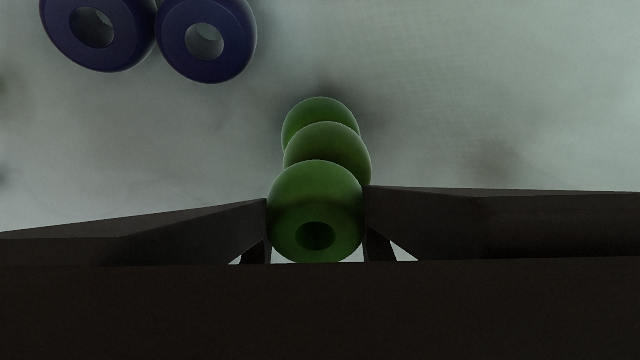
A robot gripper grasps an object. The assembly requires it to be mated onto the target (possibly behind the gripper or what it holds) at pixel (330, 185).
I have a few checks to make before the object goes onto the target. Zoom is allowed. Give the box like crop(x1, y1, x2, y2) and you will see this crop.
crop(180, 120, 400, 340)
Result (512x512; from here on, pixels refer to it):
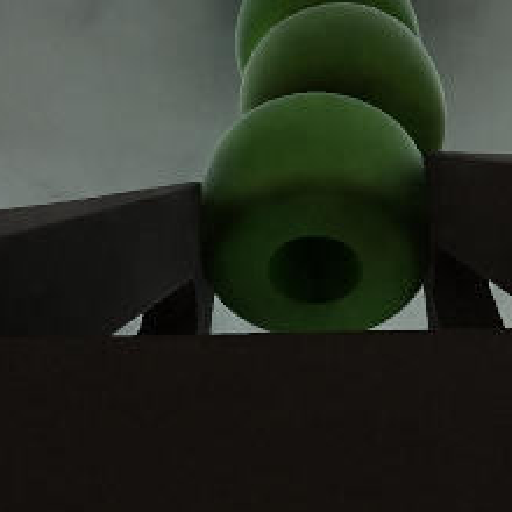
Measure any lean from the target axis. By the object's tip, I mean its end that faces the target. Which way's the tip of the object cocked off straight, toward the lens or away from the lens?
Away
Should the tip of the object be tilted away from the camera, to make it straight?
No
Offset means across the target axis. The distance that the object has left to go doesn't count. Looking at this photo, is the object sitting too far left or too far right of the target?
It's sitting too far left.
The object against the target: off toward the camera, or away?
toward the camera
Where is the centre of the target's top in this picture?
(349, 151)
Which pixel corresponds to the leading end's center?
(317, 169)
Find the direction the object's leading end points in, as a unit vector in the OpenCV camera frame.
[0.01, -0.60, 0.80]
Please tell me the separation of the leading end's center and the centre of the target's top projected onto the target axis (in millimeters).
3.5 mm
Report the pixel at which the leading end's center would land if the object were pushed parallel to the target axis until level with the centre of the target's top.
(314, 152)
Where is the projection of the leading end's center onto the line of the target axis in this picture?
(353, 168)
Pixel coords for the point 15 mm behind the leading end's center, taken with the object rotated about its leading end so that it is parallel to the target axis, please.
(329, 251)
